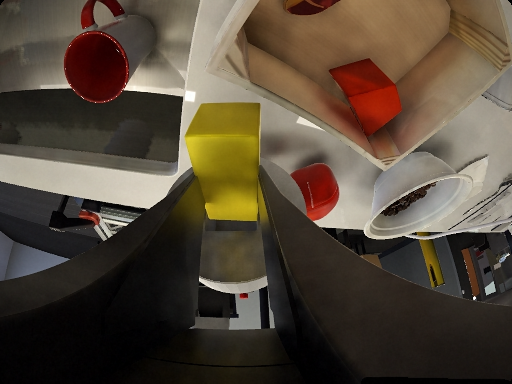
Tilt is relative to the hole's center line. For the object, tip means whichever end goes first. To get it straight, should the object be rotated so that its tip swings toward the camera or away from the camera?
Away from the camera
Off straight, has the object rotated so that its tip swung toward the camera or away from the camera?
Toward the camera
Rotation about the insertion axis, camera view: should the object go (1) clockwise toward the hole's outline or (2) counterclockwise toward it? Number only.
2
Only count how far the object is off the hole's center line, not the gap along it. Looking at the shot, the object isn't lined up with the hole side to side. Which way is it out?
Right
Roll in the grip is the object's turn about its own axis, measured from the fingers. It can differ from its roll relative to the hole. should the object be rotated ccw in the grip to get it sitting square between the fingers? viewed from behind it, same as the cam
yes
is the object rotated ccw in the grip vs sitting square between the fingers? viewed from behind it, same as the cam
no
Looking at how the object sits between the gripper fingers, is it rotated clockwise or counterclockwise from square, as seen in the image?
Clockwise
